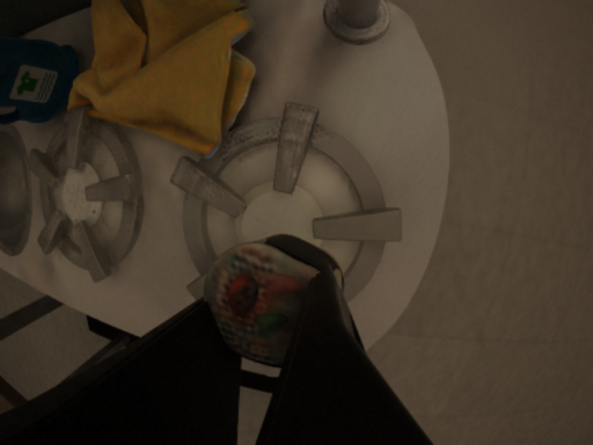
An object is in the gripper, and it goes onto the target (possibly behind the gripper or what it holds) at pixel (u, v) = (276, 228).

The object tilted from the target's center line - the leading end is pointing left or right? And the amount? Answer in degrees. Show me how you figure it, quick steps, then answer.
Leading end at (292, 286)
20 mm back along its center line: (278, 317)
If it were straight, that would be at (279, 317)
The difference has a component of 1.0 px left
At about 4.03 px/mm, that's 1.0 / 4.03 = 0.2 mm
Its rear end leans asin(0.2 / 20) = 1° that way, so its leading end points right
Answer: Right, 1°
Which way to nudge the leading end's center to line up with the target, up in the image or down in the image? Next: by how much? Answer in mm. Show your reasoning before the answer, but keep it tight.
Leading end at (292, 286), target at (276, 228)
Gap along the axis ≈ 84.1 mm
Pushed straight on, it lands at (316, 228)
Its miss has a component of 1.3 px up in the image
Scale that way ≈ 1.69 px/mm
Offset = 1.3 / 1.69 = 0.8 mm
Answer: Down, 0.8 mm
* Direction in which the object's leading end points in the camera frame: [0.16, -0.19, 0.97]
